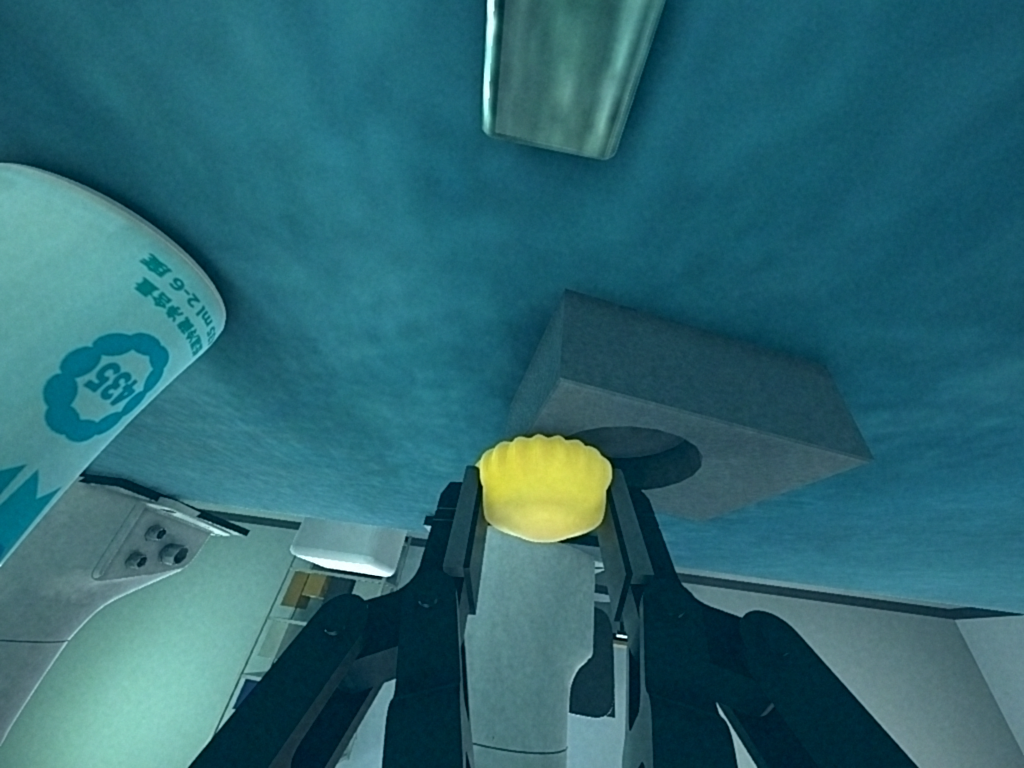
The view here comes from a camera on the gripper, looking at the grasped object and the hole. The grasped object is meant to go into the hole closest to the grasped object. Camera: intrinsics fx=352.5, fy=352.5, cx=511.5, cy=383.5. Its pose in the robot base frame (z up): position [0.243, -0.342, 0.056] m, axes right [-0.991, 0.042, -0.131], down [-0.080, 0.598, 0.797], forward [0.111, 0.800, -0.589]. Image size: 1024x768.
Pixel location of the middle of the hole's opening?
[620, 463]

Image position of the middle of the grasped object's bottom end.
[542, 468]

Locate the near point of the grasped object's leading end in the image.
[536, 431]

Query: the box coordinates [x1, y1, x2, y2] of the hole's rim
[547, 426, 702, 490]

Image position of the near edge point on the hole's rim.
[629, 426]

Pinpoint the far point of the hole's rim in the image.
[614, 490]

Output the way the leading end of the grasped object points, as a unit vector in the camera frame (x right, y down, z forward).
[0.05, -0.74, 0.67]

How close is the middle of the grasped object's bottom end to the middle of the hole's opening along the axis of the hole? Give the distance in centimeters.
0.27 cm

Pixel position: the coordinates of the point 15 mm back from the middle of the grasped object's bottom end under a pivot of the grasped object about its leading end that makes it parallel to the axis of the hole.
[538, 511]

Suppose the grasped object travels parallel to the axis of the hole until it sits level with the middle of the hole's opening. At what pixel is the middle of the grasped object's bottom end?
[543, 460]

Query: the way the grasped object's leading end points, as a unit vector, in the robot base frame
[0.09, 0.09, -0.99]

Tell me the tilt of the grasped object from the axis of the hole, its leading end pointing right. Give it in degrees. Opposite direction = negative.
-5.5

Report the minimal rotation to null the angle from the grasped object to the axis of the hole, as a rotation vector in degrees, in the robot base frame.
[-5, 5, 0]

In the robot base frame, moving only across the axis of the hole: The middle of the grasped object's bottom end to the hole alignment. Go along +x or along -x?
-x

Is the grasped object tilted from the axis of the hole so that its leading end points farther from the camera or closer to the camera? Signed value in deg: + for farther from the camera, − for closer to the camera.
4.8

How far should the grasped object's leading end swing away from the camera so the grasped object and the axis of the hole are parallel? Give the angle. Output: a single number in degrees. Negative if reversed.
-4.8

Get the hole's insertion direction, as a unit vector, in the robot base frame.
[0.00, 0.00, -1.00]

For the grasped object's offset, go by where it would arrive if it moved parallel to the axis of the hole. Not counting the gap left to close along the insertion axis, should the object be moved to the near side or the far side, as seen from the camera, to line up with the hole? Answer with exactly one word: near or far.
near

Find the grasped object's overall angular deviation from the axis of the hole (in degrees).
7.3
